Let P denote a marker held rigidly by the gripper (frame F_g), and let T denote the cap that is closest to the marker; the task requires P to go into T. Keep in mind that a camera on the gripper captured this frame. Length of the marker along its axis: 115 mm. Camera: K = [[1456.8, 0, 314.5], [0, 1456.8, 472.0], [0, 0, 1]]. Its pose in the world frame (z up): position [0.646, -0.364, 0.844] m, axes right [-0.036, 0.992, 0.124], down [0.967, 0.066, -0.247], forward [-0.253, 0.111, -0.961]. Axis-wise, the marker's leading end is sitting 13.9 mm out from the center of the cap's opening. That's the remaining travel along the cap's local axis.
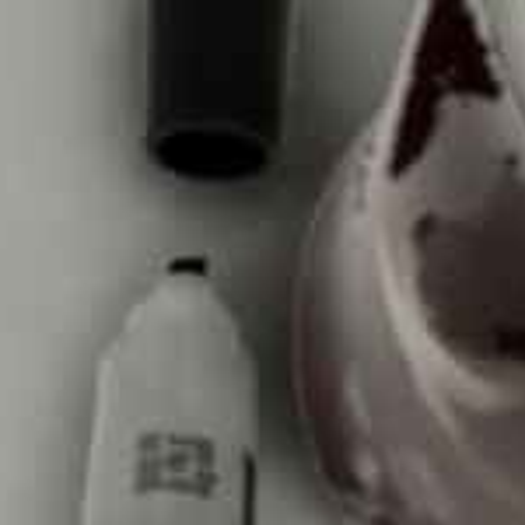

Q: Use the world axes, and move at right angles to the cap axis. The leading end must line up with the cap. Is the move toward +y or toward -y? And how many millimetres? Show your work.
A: Move to the right ≈ 1.7 mm, along [0.00, 1.00, 0.02]
Move away from the viewer ≈ -0.2 mm, along [0.00, 0.02, -1.00]
y: 1.7 × 1.0 + -0.2 × 0.02 = 1.7 mm
=> 1.7 mm +y

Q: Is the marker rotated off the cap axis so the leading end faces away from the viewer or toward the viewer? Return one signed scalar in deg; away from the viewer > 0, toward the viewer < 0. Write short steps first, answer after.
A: If it were straight, the marker would be seen about 68° from end-on
It's seen about 39° from end-on
Its rear end leans 68 - 39 = 29° toward the viewer, so its leading end points away from the viewer
=> 29

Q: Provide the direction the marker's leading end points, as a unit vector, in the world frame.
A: [-0.88, 0.01, -0.48]

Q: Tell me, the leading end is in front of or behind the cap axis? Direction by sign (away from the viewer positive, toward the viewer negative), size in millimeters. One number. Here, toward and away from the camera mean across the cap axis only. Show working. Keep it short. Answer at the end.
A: Leading end at [191, 262], cap at [212, 153]
Gap along the axis ≈ 13.9 mm
Pushed straight in, it lands at [197, 153]
Its miss has a component of 1.0 px away from the viewer
Scale that way ≈ 3.86 px/mm
Offset = 1.0 / 3.86 = 0.3 mm
=> 0.3
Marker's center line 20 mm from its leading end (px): [183, 381]
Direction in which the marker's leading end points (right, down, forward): [-0.02, -0.73, 0.68]
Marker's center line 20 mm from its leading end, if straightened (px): [180, 428]
